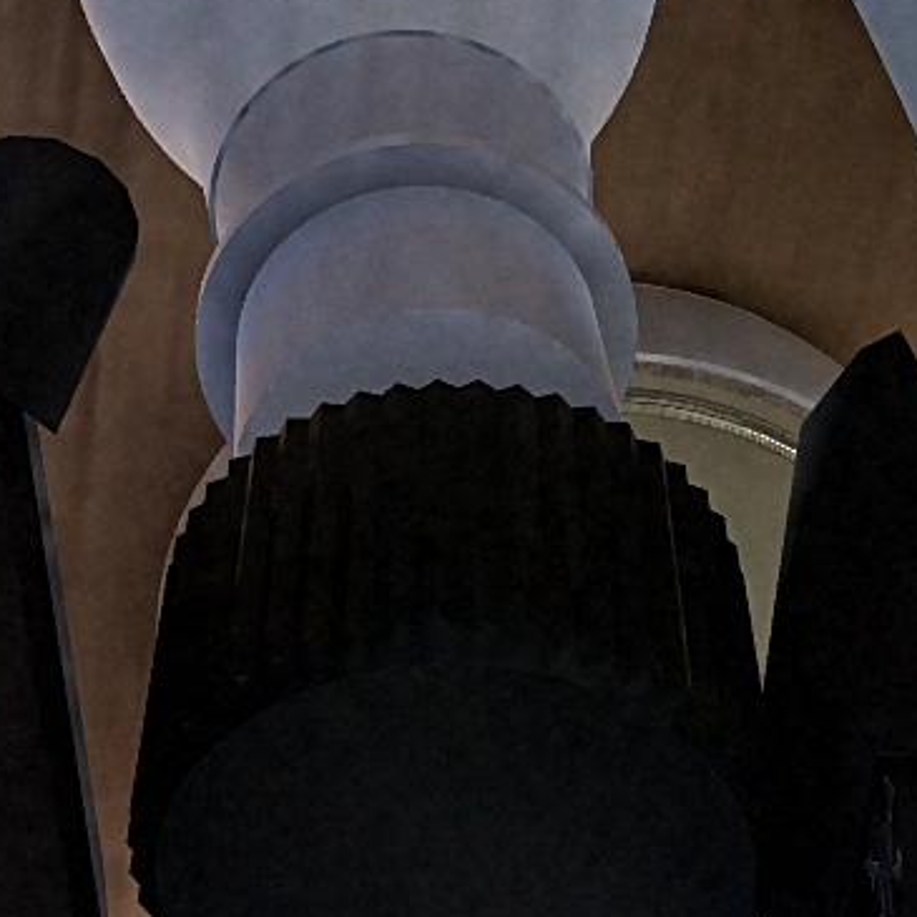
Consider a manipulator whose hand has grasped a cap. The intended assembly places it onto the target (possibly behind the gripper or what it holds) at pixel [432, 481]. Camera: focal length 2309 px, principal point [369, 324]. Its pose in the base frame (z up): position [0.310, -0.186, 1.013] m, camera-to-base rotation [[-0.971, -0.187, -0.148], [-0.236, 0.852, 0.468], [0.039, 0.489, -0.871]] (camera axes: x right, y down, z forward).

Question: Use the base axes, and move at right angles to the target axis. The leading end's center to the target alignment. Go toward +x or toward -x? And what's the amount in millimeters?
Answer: 2.4 mm -x
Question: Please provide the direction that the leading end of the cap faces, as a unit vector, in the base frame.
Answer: [-0.05, -0.10, -0.99]
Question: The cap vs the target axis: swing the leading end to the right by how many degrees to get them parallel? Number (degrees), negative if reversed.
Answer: -4.5
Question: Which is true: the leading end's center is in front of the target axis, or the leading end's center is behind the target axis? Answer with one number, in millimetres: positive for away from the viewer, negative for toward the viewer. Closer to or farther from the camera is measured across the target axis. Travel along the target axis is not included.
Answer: -8.0
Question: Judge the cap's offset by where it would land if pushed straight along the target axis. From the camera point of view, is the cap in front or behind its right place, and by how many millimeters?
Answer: In front, 8.0 mm
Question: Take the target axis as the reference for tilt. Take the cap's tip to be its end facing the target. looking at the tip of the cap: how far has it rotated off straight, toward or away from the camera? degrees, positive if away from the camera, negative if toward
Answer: -4.4°
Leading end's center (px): [454, 613]
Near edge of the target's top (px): [412, 308]
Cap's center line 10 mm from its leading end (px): [454, 744]
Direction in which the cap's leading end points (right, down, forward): [0.03, -0.56, 0.83]
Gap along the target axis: 25.2 mm
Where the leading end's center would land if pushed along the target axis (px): [426, 377]
